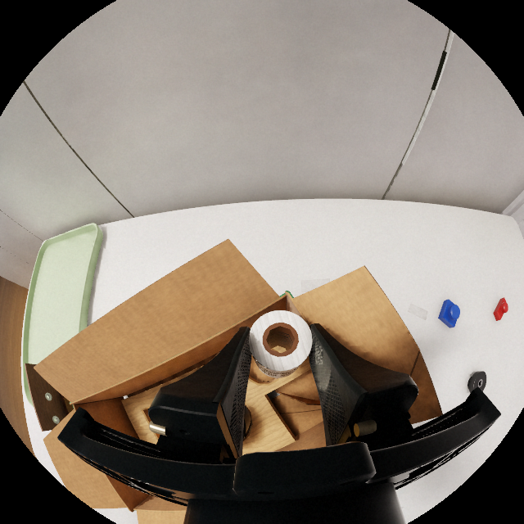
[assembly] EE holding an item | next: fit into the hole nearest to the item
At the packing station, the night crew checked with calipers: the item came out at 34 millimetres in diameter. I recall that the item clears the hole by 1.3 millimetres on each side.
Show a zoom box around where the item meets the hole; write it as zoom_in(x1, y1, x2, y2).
zoom_in(200, 290, 340, 430)
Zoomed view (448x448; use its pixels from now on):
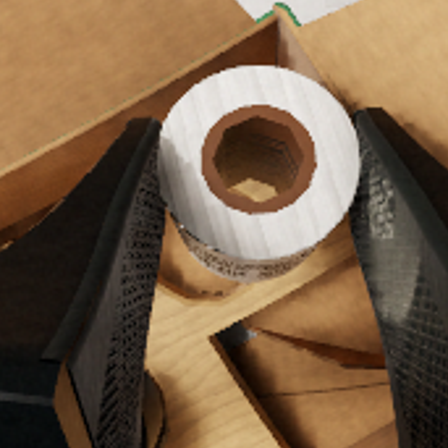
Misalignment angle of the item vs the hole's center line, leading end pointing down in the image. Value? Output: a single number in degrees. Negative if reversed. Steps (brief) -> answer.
Leading end at [251, 210]
30 mm back along its center line: [255, 180]
If it were straight, that would be at [247, 220]
The difference has a component of 39.5 px up in the image
At about 5.25 px/mm, that's 39.5 / 5.25 = 7.5 mm
Its tail end leans asin(7.5 / 30) = 14° that way, so its leading end points down in the image
Answer: 14
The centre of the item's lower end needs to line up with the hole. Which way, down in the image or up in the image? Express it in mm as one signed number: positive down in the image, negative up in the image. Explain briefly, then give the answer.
Leading end at [251, 210], hole at [203, 241]
Gap along the axis ≈ 41.3 mm
Pushed straight in, it lands at [254, 201]
Its miss has a component of 39.4 px up in the image
Scale that way ≈ 3.34 px/mm
Offset = 39.4 / 3.34 = 11.8 mm
Answer: 11.8
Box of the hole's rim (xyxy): [137, 177, 270, 304]
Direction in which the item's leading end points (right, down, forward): [0.05, 0.60, 0.80]
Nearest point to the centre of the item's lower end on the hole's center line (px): [186, 259]
